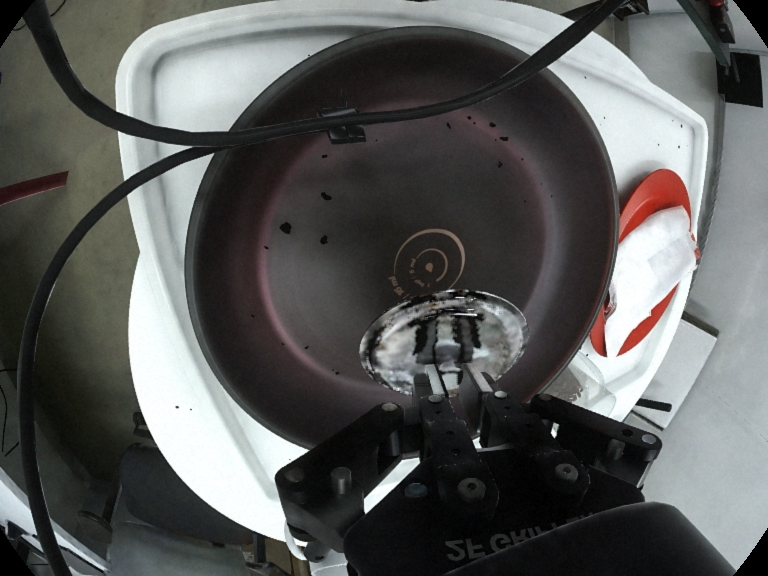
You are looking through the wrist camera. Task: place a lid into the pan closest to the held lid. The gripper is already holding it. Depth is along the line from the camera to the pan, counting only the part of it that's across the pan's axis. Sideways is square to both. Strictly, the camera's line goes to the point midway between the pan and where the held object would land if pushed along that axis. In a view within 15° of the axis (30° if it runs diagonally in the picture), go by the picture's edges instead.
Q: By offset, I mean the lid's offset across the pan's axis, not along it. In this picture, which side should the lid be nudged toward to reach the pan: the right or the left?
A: It should be nudged toward the right.

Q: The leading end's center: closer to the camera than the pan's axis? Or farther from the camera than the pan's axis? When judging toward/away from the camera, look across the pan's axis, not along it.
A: farther

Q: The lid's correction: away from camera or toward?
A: Toward the camera.

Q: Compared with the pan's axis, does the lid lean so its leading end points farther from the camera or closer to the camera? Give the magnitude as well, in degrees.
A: closer, 4°

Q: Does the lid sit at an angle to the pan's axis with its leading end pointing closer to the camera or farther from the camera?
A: closer

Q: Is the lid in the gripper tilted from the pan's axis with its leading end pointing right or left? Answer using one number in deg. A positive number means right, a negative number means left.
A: 22

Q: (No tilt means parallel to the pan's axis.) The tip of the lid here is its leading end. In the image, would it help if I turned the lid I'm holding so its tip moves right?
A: No

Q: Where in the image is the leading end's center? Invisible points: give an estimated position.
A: [445, 353]

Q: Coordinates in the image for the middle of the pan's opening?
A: [460, 302]

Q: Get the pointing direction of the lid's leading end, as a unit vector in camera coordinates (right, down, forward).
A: [0.01, -0.66, 0.75]

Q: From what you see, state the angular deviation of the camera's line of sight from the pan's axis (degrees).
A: 40°

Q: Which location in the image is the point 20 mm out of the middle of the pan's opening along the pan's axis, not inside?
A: [476, 318]

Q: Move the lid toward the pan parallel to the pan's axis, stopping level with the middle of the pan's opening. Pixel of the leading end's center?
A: [432, 334]
